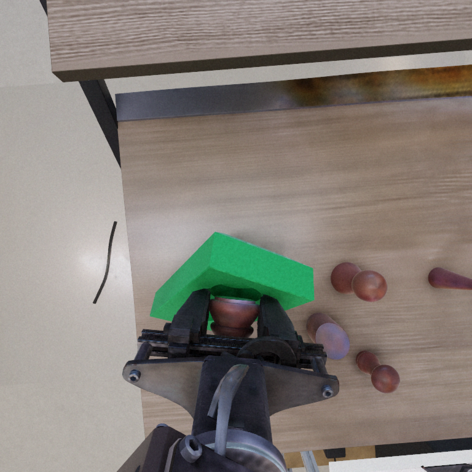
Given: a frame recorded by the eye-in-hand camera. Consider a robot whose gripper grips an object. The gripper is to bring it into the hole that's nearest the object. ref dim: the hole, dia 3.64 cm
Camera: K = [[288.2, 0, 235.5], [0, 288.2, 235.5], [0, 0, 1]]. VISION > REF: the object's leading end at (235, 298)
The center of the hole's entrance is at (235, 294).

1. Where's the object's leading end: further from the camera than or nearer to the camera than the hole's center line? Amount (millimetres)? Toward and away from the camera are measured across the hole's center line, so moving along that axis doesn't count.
8.3 mm nearer
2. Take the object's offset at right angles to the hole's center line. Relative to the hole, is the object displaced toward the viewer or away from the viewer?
Toward the viewer
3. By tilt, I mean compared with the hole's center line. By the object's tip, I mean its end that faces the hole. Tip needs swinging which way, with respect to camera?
Away from the camera.
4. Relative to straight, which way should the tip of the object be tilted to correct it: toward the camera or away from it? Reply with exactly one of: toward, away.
away
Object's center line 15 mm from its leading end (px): (232, 321)
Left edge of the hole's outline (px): (209, 291)
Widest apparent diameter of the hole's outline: 52 px
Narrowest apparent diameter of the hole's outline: 18 px
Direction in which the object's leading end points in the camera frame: [0.11, -0.98, 0.16]
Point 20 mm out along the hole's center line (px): (232, 322)
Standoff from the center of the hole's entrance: 5.9 mm
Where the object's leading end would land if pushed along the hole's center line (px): (236, 289)
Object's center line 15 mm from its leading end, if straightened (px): (232, 320)
